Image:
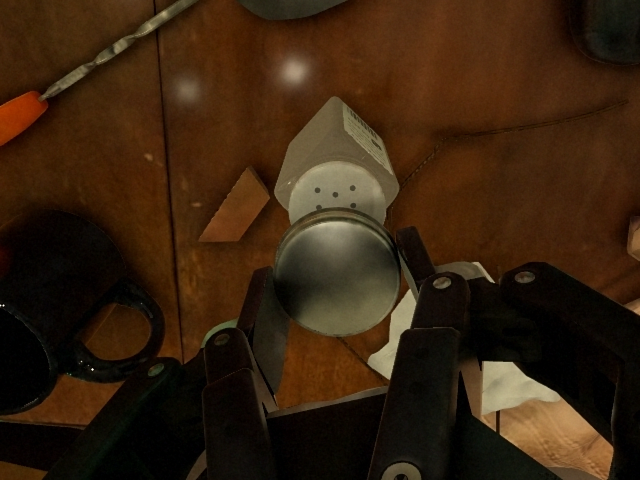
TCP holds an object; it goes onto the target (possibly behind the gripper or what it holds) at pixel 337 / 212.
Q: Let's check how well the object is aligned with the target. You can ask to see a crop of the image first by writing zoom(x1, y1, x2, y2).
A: zoom(220, 130, 450, 360)
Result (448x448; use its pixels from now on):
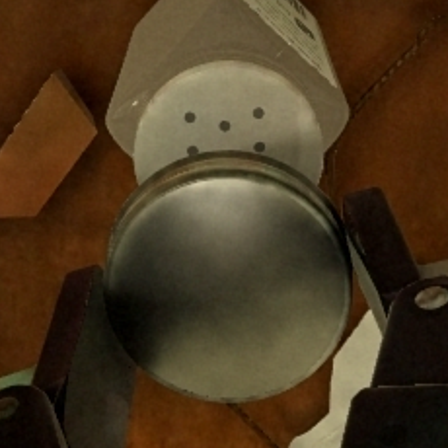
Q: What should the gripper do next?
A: Swing the object's back end 3 deg right and 8 deg away from the camera, pivoting on its leading end. Shift the object 0.0099 m toward the camera. Then guide it straight on.
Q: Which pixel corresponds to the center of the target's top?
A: [228, 161]
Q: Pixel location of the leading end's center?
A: [228, 269]
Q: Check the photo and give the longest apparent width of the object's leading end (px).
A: 246
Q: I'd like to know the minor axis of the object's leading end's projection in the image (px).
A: 229
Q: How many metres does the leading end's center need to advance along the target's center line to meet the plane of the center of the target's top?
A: 0.0270 m
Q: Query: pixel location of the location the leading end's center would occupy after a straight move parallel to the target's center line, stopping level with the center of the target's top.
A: [226, 204]
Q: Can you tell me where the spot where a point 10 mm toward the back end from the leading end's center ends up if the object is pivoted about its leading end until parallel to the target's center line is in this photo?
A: [229, 297]
